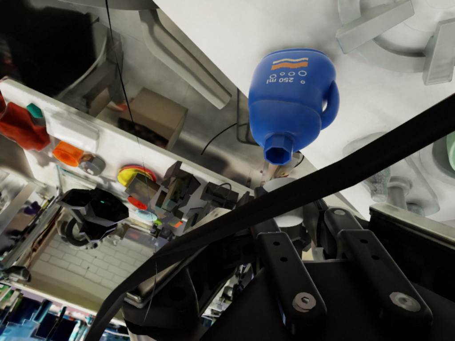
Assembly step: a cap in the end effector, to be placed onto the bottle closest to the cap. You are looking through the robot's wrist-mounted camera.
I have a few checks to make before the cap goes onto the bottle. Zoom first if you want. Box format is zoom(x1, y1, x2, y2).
zoom(210, 100, 350, 240)
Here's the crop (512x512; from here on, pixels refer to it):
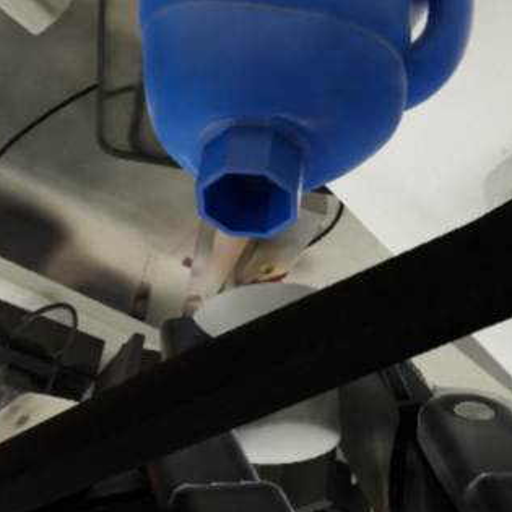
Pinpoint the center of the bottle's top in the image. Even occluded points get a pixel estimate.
[246, 204]
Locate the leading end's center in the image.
[265, 315]
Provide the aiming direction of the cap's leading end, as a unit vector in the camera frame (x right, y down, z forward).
[-0.01, -0.86, 0.52]
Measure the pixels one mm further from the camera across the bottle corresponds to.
3.7
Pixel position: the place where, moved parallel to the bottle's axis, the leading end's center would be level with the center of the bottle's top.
[278, 218]
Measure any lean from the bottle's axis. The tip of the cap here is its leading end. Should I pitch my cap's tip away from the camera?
Yes.
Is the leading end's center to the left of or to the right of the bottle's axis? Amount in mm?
6.2 mm right
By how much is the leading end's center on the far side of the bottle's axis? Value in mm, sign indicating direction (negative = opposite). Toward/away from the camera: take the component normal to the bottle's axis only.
2.7
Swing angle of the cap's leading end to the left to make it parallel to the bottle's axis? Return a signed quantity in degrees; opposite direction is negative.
-13.6
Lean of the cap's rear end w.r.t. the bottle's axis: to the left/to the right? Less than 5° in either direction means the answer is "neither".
Right
